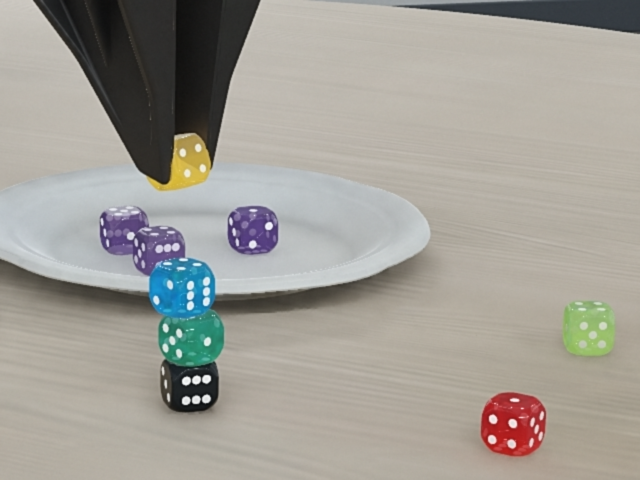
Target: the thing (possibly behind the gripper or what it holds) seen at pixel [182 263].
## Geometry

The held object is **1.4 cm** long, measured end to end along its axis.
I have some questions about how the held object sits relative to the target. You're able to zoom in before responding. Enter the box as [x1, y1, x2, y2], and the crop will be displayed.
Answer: [100, 110, 290, 300]
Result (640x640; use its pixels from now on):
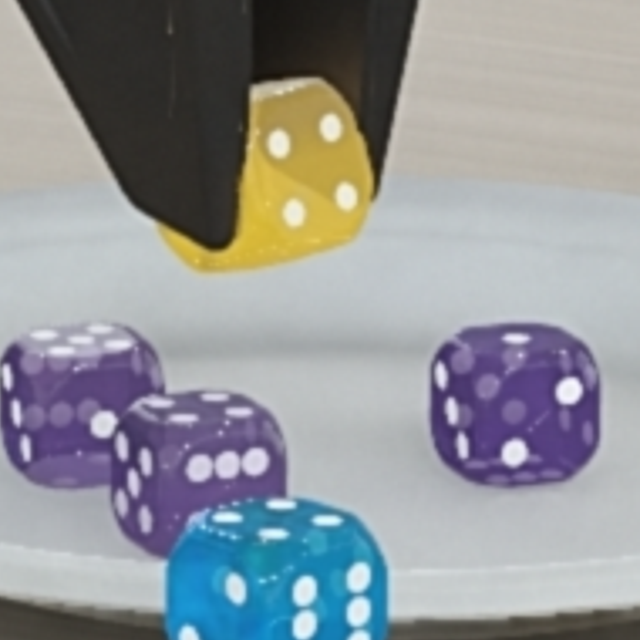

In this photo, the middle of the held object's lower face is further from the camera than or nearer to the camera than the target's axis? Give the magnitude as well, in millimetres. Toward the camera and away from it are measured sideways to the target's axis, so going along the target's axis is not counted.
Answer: 10.8 mm further

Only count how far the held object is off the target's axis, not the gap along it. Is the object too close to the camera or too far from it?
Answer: Too far

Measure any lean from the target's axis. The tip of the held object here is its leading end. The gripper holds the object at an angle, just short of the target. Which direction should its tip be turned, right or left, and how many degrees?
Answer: Left, 13 degrees

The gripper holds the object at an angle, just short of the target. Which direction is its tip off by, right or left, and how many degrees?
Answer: Right, 13 degrees

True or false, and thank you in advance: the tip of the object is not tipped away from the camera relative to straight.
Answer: True

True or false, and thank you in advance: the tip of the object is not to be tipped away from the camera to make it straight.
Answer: False

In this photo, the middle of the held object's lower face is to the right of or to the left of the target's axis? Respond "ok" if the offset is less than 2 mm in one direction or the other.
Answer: ok

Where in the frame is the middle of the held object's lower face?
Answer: [276, 256]

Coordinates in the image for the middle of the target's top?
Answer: [277, 518]

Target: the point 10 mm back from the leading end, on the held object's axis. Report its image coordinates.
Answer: [251, 140]

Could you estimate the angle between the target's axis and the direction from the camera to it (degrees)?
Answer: 73

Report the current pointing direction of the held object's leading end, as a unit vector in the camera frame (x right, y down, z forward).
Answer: [0.21, 0.97, 0.14]

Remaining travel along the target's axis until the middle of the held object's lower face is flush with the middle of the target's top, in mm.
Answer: 19.8 mm

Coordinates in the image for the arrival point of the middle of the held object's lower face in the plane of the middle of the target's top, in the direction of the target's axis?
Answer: [273, 482]

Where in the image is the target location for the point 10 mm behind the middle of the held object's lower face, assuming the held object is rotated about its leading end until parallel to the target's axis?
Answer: [278, 141]

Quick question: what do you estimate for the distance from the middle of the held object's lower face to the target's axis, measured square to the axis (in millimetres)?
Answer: 10.8
